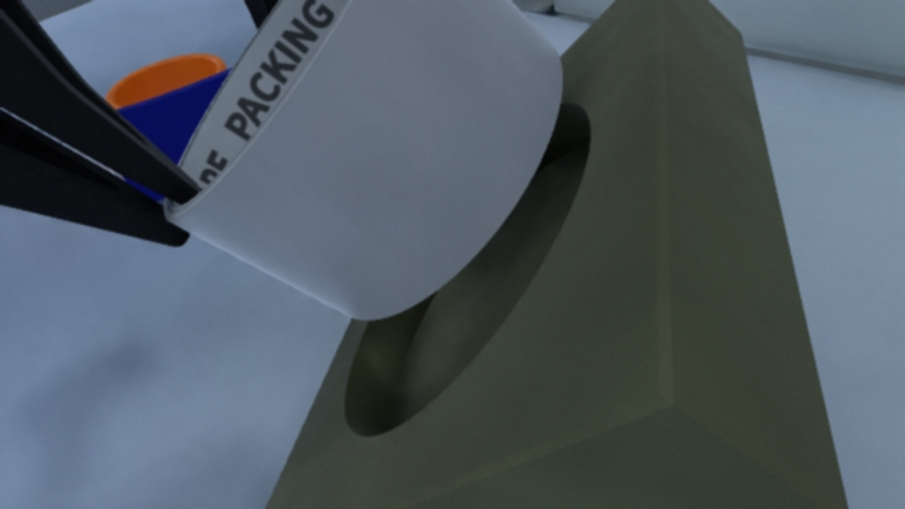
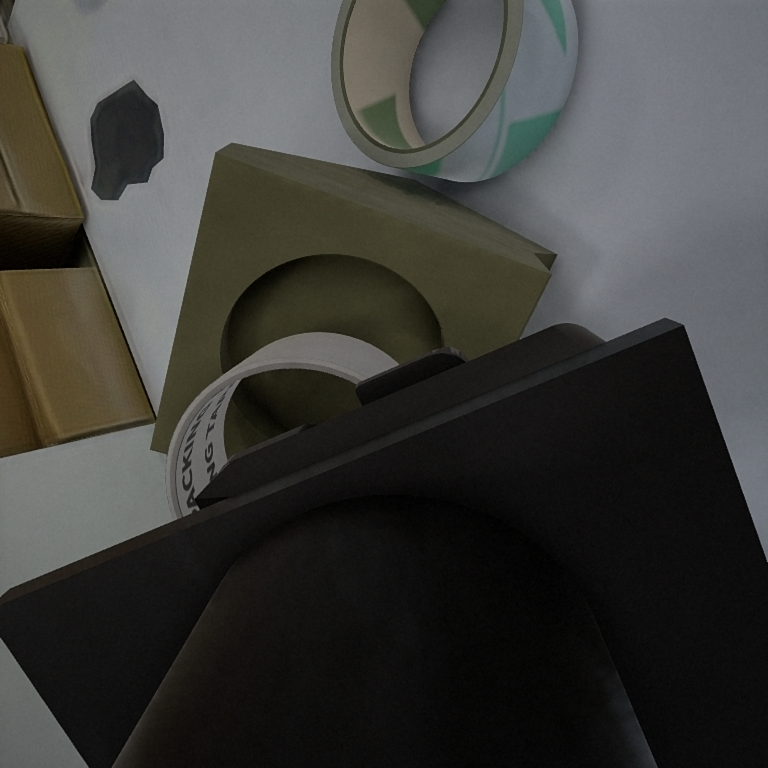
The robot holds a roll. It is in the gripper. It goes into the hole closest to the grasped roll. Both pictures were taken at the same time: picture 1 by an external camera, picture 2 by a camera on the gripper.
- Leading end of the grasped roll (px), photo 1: (430, 170)
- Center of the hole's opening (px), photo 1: (453, 259)
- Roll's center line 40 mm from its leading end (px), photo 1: (296, 69)
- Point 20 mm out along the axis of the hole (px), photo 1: (378, 208)
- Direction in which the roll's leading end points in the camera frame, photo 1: [0.71, 0.47, 0.52]
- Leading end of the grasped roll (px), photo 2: (323, 441)
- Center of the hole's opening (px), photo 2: (334, 364)
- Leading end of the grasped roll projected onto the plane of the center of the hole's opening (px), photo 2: (324, 424)
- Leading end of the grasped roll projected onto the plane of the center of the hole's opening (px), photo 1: (466, 196)

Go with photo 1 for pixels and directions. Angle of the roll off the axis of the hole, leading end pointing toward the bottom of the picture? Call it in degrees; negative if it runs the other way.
0

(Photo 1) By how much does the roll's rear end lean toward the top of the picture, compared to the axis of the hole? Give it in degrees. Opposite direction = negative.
0

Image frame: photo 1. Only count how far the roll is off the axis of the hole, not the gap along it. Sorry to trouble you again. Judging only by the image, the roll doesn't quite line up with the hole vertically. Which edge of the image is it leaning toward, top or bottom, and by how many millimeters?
Top, 14.0 mm

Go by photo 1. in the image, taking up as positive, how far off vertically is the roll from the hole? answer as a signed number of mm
+14.0 mm

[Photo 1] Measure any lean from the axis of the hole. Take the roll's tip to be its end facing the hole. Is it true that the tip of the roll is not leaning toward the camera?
Yes

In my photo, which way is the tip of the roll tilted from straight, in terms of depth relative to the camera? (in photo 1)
Away from the camera

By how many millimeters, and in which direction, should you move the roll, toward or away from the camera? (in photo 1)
22.9 mm toward the camera

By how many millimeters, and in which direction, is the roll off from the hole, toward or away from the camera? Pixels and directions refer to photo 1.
22.9 mm away from the camera

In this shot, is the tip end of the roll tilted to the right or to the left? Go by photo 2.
It's tilted to the right.

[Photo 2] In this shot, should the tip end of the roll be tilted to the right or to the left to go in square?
It should be tilted to the left.
